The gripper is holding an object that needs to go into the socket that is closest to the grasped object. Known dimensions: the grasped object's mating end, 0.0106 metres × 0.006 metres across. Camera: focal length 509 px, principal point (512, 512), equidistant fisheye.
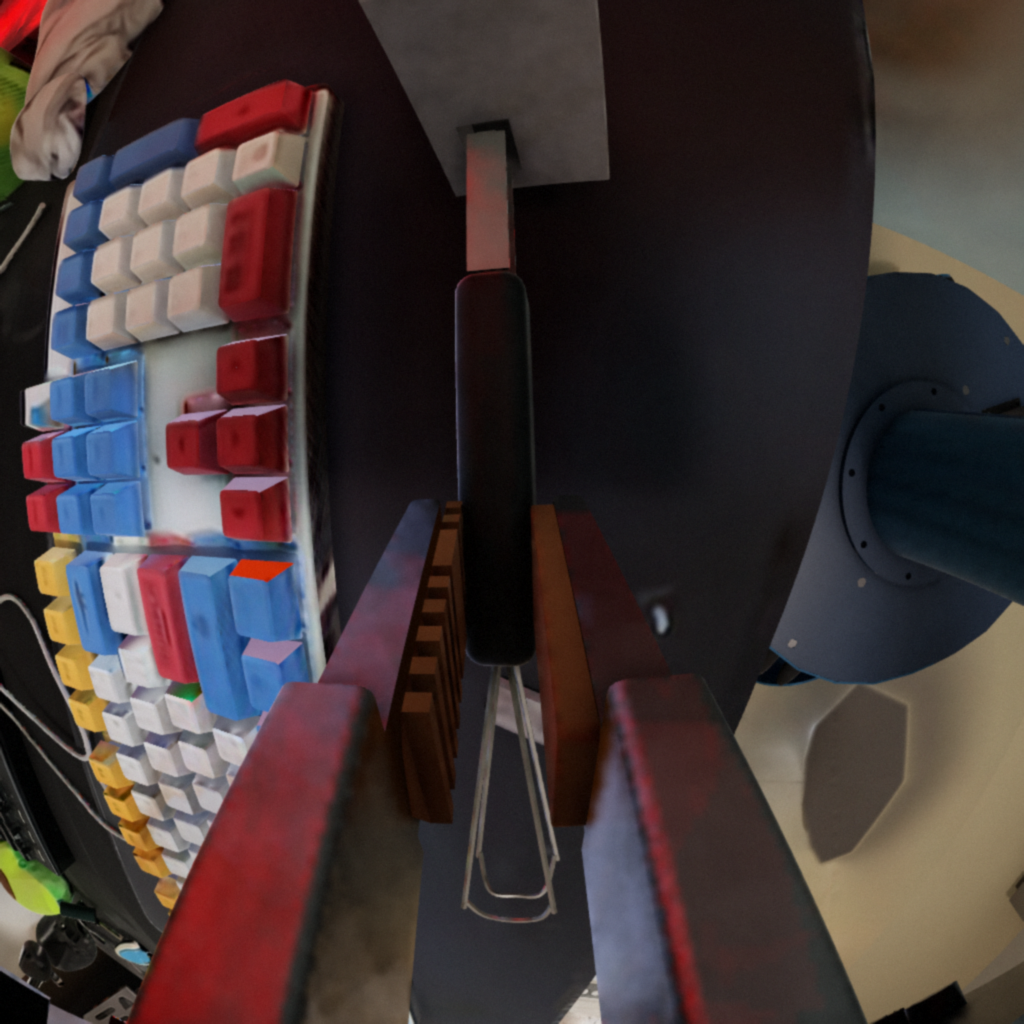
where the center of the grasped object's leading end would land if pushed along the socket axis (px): (490, 140)
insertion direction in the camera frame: [-0.02, -1.00, 0.09]

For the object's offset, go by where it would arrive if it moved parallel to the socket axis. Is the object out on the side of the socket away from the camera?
No

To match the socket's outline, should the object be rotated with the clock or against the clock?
against

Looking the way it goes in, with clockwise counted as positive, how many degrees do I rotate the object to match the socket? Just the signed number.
-4

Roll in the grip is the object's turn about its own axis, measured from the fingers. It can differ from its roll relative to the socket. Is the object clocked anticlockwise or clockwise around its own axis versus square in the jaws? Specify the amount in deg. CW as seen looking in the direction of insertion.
anticlockwise, 7 deg
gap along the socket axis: 2.3 mm
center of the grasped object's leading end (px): (490, 149)

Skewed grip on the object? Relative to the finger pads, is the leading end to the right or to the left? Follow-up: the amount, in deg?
0 deg

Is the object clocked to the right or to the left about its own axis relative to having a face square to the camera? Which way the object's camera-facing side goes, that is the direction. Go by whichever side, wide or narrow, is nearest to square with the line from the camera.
left

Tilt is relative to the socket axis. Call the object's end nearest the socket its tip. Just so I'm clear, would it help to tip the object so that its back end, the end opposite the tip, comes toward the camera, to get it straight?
Yes
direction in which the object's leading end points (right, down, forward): [-0.03, -1.00, -0.03]
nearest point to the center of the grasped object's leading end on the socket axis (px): (490, 157)

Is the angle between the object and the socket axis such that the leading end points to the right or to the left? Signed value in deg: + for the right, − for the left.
-1

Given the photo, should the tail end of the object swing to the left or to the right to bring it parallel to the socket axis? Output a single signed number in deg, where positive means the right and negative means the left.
-1
